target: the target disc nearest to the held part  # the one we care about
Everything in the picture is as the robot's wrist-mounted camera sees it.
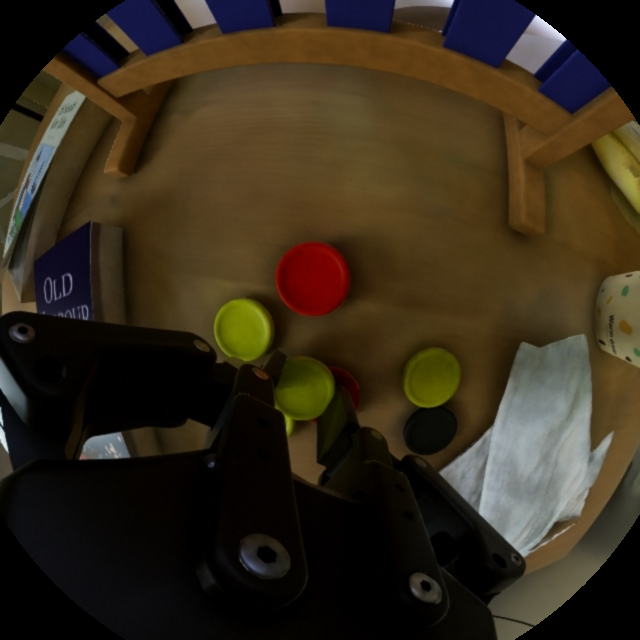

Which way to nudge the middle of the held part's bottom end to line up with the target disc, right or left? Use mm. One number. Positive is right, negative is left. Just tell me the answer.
14
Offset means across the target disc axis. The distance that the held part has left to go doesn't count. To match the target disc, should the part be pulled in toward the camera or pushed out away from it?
Pushed out
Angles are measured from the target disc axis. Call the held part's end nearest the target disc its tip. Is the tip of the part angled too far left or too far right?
Too far left
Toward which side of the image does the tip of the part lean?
Left
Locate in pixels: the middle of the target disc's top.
(328, 399)
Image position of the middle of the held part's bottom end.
(302, 387)
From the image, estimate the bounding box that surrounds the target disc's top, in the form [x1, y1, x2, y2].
[296, 369, 359, 426]
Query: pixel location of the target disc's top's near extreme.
(335, 369)
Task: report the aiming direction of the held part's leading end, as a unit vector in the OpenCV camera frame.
[-0.04, -0.13, 0.99]
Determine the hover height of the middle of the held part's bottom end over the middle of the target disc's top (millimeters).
2
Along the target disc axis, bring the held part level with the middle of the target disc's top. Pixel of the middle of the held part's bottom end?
(302, 385)
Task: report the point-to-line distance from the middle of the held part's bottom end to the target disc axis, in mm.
14
